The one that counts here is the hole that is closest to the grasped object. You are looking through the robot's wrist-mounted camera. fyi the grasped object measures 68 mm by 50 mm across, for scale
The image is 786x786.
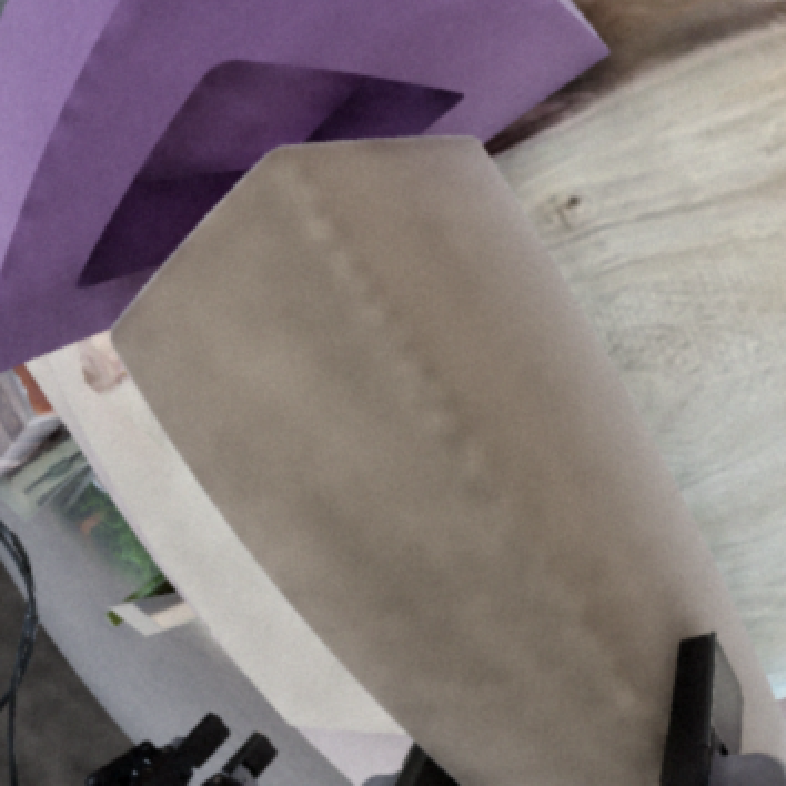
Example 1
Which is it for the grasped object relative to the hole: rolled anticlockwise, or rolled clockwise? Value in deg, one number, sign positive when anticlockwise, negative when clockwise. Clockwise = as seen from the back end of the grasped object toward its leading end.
-2
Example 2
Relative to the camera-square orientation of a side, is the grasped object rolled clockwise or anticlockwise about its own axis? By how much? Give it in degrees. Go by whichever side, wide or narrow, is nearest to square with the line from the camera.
Anticlockwise, 35°
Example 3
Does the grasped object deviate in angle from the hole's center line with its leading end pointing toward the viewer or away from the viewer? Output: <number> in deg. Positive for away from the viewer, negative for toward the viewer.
-4
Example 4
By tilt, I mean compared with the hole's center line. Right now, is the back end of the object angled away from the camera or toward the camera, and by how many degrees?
Away from the camera, 4 degrees
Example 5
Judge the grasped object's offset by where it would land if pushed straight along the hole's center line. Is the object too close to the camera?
No.
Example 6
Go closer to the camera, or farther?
Closer.
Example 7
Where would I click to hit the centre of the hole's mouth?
(285, 172)
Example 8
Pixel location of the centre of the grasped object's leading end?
(305, 212)
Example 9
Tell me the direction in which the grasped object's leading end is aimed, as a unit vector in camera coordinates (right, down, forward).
[-0.53, -0.84, -0.14]
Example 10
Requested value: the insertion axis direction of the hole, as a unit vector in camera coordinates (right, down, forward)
[-0.53, -0.84, -0.07]
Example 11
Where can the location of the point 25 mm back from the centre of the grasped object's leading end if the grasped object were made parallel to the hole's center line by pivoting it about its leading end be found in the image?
(377, 329)
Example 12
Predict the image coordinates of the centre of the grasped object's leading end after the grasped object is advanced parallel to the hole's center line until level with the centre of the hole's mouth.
(285, 179)
